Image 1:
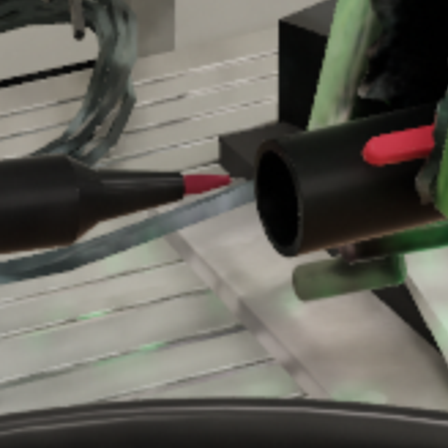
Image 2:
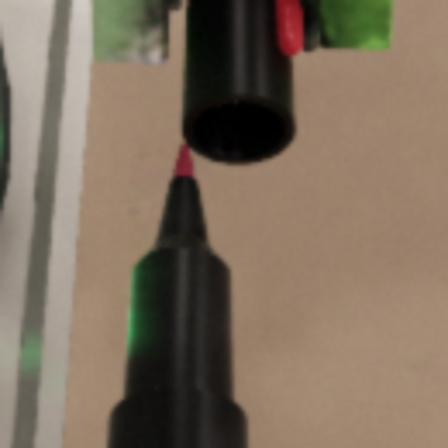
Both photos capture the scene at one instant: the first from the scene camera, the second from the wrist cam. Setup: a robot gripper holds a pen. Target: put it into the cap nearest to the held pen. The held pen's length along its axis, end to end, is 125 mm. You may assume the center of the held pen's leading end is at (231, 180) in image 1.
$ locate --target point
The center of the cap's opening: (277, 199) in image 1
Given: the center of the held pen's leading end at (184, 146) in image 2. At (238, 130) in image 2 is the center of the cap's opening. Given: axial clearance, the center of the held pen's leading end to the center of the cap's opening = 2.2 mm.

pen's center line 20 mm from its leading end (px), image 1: (22, 204)
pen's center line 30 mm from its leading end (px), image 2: (178, 414)
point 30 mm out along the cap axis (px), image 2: (239, 415)
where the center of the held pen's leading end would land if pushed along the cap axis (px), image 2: (185, 127)
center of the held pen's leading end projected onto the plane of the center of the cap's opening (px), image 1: (254, 174)
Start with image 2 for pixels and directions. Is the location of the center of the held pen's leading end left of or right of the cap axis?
left
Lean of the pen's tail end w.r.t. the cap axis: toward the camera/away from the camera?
toward
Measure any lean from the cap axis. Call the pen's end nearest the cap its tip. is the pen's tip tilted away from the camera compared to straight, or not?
yes
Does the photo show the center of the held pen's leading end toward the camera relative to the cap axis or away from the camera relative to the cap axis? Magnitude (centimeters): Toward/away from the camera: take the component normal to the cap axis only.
toward, 0.04 cm
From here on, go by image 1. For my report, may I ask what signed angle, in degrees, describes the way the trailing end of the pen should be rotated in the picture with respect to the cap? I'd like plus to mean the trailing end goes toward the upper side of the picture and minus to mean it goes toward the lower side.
-6°
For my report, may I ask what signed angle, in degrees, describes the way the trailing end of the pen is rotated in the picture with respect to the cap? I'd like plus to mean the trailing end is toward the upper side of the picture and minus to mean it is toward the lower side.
+6°
